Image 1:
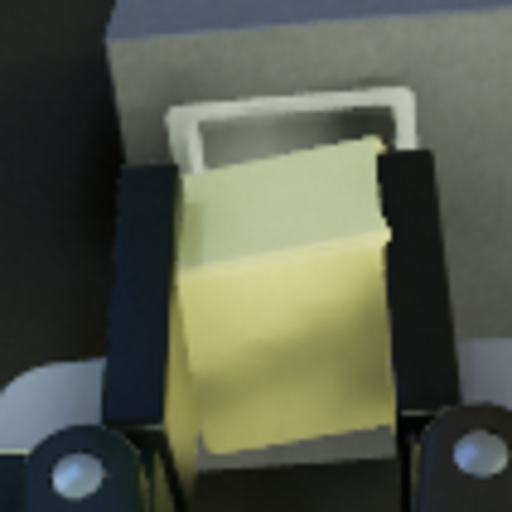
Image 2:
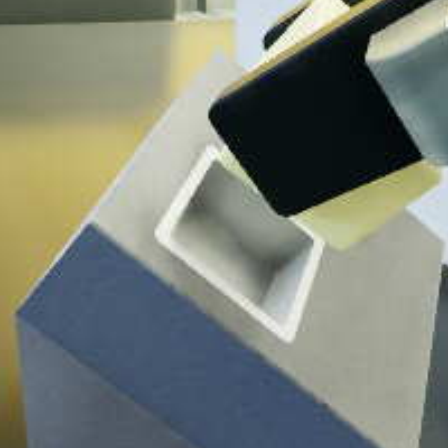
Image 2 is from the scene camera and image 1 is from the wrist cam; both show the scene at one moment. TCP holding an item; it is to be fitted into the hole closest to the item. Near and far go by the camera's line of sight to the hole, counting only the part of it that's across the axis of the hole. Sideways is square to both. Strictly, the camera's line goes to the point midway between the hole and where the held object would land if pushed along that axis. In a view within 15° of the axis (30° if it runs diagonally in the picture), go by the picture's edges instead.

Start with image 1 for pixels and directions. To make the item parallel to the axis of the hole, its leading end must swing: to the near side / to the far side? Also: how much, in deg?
1 degree to the far side

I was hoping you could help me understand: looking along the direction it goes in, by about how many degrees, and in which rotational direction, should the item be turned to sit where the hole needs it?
8° clockwise

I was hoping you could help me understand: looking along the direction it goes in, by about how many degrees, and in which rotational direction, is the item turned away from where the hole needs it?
8° counterclockwise

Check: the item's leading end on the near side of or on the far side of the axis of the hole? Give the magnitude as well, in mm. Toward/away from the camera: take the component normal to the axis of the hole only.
5.3 mm to the near side

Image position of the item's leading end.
(294, 244)

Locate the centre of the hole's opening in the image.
(299, 200)

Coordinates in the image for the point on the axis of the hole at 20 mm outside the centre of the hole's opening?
(300, 281)

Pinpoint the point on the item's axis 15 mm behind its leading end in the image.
(293, 317)

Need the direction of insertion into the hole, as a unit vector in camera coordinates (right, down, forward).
[-0.04, -0.52, 0.85]

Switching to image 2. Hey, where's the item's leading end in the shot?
(290, 161)

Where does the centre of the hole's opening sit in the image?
(247, 238)

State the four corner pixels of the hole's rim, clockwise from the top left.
(214, 156), (315, 240), (284, 329), (167, 236)

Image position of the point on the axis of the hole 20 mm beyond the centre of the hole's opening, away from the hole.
(315, 178)

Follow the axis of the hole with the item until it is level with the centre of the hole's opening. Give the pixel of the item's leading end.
(226, 222)

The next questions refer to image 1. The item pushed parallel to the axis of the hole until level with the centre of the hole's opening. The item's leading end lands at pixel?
(294, 167)
